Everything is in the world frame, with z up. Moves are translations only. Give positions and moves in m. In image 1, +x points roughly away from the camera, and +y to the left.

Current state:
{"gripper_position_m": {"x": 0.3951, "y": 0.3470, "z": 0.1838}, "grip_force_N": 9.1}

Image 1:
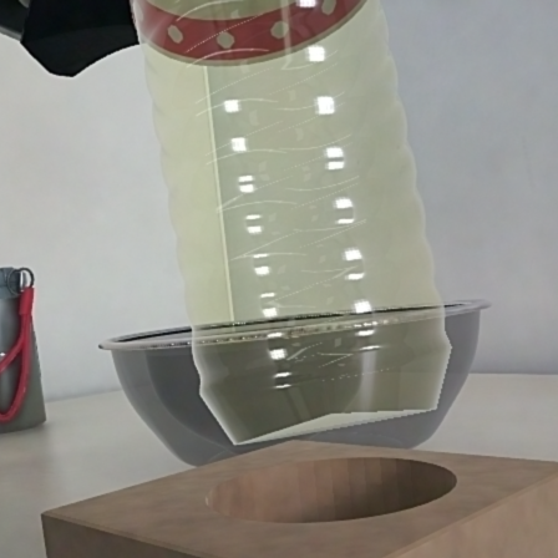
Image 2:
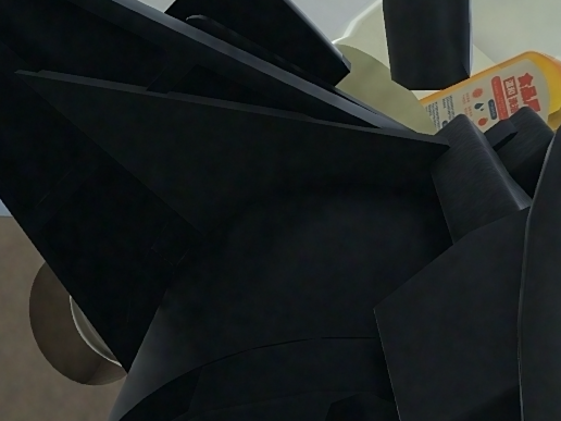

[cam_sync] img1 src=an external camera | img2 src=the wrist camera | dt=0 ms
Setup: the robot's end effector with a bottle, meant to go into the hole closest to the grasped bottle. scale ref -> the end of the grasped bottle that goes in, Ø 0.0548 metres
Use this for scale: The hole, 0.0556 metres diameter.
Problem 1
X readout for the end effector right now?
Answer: 0.3951
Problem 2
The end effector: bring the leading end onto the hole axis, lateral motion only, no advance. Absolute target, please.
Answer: {"x": 0.3990, "y": 0.3490, "z": 0.1838}
